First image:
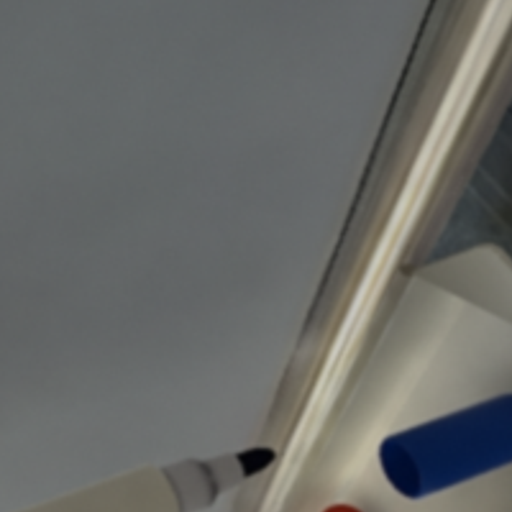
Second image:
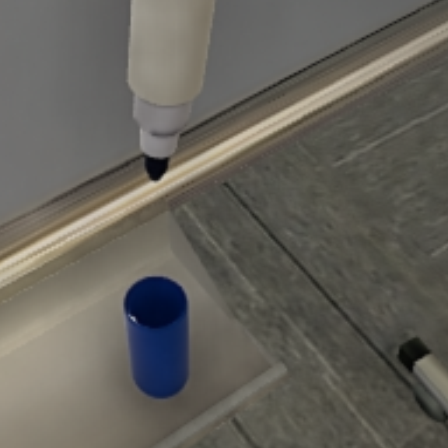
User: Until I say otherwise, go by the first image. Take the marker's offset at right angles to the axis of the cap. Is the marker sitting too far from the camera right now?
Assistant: No
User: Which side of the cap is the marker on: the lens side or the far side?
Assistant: the lens side
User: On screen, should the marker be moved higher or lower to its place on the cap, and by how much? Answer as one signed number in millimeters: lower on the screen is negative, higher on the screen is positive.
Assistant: -10 mm
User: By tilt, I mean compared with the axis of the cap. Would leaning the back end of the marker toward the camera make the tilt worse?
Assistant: Yes
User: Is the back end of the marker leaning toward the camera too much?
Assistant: Yes
